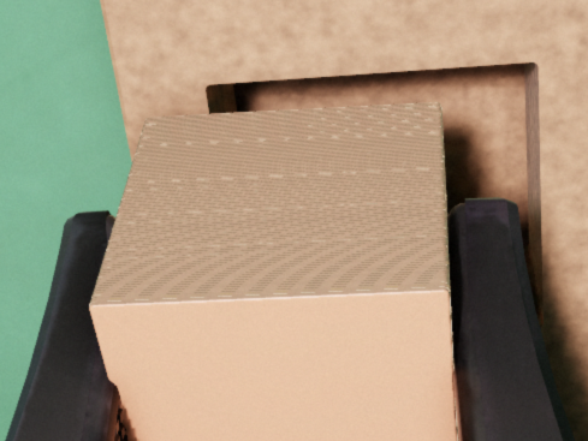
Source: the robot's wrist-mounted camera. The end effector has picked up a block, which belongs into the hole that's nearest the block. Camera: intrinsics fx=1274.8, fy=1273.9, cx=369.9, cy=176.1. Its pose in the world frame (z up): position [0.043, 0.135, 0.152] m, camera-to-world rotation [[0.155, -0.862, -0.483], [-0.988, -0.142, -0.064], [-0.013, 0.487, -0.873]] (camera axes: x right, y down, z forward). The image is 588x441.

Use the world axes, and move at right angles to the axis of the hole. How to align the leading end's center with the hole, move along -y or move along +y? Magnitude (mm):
-y, 8.3 mm

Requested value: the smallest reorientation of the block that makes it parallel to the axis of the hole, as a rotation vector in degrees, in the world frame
[-1, 7, 0]

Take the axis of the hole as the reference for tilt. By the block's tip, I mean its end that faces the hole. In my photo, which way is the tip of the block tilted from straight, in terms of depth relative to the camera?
Toward the camera

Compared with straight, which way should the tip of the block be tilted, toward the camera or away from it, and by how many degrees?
Away from the camera, 7°

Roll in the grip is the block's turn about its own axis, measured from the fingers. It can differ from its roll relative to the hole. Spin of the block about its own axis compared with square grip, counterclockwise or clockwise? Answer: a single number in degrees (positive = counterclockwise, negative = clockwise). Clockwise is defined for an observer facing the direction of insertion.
+1

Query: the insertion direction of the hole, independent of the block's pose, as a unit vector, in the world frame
[0.00, 0.00, -1.00]

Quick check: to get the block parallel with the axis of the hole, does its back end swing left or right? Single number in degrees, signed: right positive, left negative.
0

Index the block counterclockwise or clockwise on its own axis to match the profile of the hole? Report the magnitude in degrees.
0°

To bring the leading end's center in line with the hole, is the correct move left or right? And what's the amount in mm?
Right, 8.3 mm

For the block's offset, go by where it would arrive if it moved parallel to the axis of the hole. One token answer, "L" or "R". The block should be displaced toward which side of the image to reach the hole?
R

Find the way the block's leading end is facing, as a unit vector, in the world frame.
[0.12, 0.01, -0.99]

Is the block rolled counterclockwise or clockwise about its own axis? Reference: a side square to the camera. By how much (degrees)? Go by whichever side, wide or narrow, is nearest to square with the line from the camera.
Counterclockwise, 11°
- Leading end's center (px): (307,221)
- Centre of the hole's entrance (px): (382,212)
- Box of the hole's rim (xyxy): [204, 61, 543, 344]
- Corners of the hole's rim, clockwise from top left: (204,85), (538,61), (543,327), (246,344)
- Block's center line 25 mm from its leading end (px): (290,385)
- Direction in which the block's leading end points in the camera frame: [0.02, -0.58, 0.81]
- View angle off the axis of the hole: 31°
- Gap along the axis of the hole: 3.2 mm
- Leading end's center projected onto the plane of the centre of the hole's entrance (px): (308,206)
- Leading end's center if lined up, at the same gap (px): (382,227)
